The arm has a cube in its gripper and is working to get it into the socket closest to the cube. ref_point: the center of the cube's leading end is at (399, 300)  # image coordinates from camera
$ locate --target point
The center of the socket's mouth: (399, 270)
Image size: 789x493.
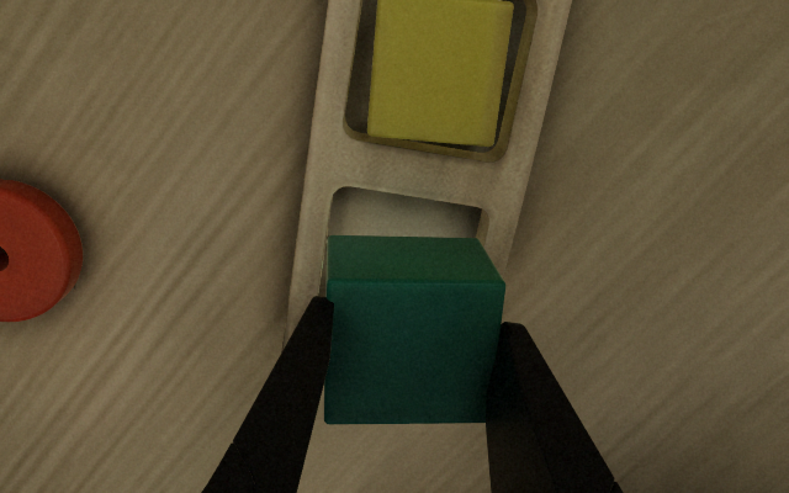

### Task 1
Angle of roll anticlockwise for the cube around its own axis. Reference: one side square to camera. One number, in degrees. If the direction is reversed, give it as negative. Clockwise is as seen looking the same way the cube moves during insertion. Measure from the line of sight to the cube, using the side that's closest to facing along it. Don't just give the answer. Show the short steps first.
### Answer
Across its leading end, its midline runs from (325, 299) to (472, 301)
Square to the camera, that would run from (327, 317) to (471, 284)
So it's rolled about 15° clockwise
Answer: -15

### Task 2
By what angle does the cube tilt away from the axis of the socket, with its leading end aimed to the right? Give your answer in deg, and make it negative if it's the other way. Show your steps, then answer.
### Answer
Leading end at (399, 300)
20 mm back along its center line: (410, 344)
If it were straight, that would be at (403, 341)
The difference has a component of 6.3 px to the right
At about 5.03 px/mm, that's 6.3 / 5.03 = 1.3 mm
Its rear end leans asin(1.3 / 20) = 4° that way, so its leading end points to the left
Answer: -4

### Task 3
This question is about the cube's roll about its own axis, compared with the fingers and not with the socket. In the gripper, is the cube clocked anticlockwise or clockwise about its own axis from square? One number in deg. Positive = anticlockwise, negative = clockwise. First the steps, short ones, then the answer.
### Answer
Across its leading end, its midline runs from (325, 299) to (472, 301)
Square in the fingers, that would run from (326, 291) to (470, 310)
So it's rolled about 8° anticlockwise
Answer: 8

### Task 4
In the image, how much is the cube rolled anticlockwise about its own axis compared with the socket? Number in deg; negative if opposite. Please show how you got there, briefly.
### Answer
Across its leading end, its midline runs from (325, 299) to (472, 301)
Matched to the socket, that would run from (326, 291) to (471, 309)
So it's rolled about 7° anticlockwise
Answer: 7

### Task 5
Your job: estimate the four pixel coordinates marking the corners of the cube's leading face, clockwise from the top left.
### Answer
(327, 233), (479, 236), (465, 361), (324, 361)

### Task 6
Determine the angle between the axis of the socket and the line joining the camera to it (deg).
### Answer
21°

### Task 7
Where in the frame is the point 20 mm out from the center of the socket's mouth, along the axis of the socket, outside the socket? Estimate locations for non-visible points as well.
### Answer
(402, 302)

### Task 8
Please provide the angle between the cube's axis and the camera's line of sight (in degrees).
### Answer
27°

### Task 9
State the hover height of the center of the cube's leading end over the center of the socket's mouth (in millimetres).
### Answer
19.3 mm

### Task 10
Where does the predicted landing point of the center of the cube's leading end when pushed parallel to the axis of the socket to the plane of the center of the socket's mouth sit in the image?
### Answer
(397, 270)

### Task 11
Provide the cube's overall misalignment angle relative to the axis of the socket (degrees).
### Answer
4°
